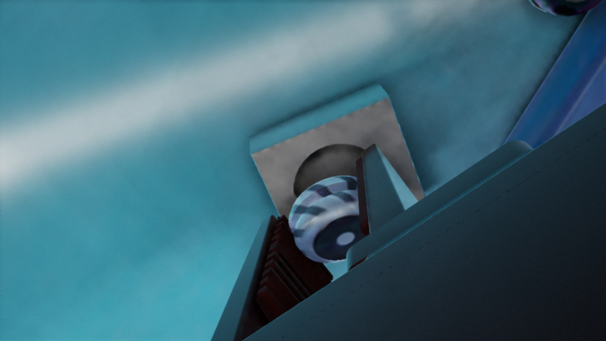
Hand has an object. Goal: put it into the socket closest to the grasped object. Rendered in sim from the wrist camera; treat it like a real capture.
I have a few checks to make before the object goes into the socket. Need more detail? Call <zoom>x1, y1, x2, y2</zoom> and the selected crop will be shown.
<zoom>210, 90, 410, 290</zoom>
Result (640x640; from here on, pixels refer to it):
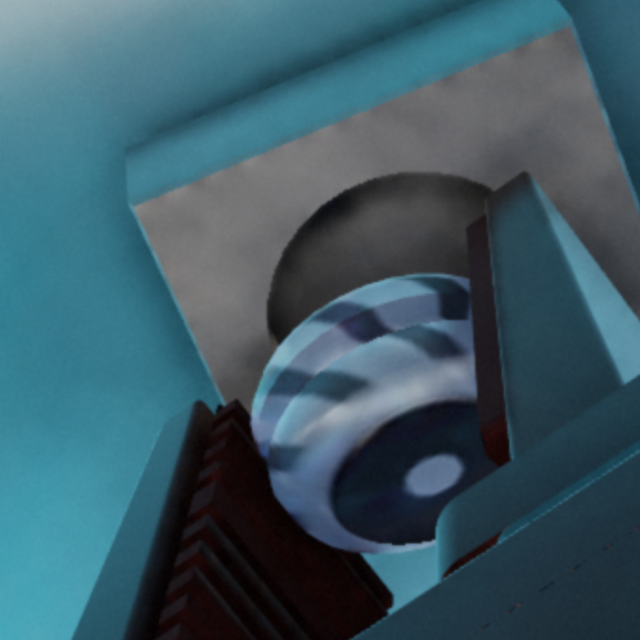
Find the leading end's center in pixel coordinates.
(383, 359)
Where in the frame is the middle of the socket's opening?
(413, 309)
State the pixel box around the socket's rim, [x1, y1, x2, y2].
[267, 171, 556, 441]
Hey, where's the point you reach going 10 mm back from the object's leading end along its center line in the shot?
(425, 456)
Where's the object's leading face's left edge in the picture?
(261, 408)
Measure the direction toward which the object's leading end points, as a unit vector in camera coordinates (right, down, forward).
[-0.28, -0.67, 0.69]
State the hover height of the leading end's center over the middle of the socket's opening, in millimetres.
8 mm
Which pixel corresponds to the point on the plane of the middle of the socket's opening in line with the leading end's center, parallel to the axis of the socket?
(369, 316)
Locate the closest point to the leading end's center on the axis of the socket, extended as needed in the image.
(428, 352)
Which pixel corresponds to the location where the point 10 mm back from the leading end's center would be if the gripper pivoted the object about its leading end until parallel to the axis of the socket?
(401, 416)
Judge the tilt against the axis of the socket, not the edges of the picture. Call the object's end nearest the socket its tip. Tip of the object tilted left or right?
Left
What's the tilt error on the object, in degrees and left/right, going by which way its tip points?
4° left
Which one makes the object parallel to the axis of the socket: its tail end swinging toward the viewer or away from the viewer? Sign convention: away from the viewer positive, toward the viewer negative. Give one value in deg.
-25
